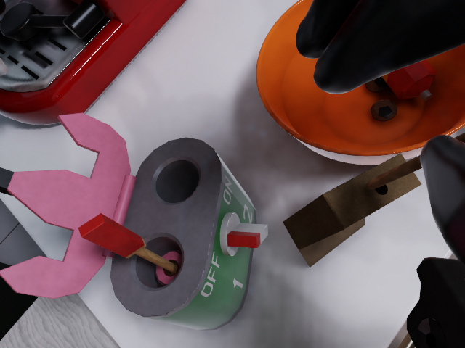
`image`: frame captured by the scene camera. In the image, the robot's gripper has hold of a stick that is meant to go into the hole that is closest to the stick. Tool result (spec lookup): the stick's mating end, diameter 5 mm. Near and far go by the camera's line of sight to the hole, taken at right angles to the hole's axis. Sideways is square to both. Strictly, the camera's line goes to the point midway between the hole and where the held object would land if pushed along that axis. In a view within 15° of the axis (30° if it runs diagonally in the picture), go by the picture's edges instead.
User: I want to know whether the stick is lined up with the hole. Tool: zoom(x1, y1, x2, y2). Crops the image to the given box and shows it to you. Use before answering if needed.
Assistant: zoom(330, 120, 430, 220)
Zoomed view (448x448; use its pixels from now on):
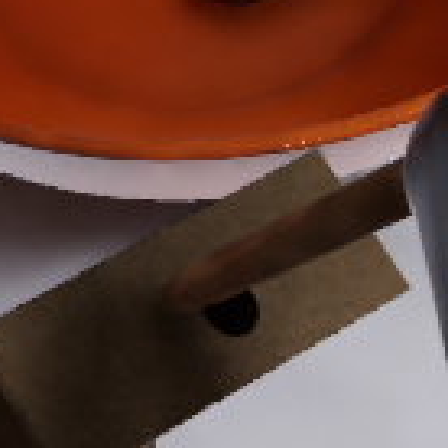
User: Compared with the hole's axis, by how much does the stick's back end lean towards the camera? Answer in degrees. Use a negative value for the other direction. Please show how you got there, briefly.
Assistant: Leading end at (165, 300)
30 mm back along its center line: (334, 220)
If it were straight, that would be at (336, 199)
The difference has a component of 13.1 px towards the camera
At about 8.48 px/mm, that's 13.1 / 8.48 = 1.5 mm
Its back end leans asin(1.5 / 30) = 3° that way, so its leading end points away from the camera
Final answer: 3
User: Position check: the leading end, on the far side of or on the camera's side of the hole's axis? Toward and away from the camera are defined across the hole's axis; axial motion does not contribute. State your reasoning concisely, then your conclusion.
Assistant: Leading end at (165, 300), hole at (230, 305)
Gap along the axis ≈ 1.1 mm
Pushed straight in, it lands at (160, 303)
Its miss has a component of 57.5 px towards the camera
Scale that way ≈ 7.5 px/mm
Offset = 57.5 / 7.5 = 7.7 mm
Final answer: camera's side
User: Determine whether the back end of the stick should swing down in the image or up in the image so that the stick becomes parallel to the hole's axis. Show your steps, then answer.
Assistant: Leading end at (165, 300)
30 mm back along its center line: (334, 220)
If it were straight, that would be at (336, 199)
The difference has a component of 17.5 px down in the image
At about 11.0 px/mm, that's 17.5 / 11.0 = 1.6 mm
Its back end leans asin(1.6 / 30) = 3° that way, so its leading end points up in the image
Final answer: up
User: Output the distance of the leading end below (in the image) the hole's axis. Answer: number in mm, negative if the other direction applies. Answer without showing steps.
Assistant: -3.9
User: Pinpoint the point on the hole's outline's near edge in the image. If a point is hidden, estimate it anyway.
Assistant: (206, 319)
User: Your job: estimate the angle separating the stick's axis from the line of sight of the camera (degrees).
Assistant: 34°
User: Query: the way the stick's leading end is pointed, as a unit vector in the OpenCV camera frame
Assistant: [-0.20, 0.28, 0.94]
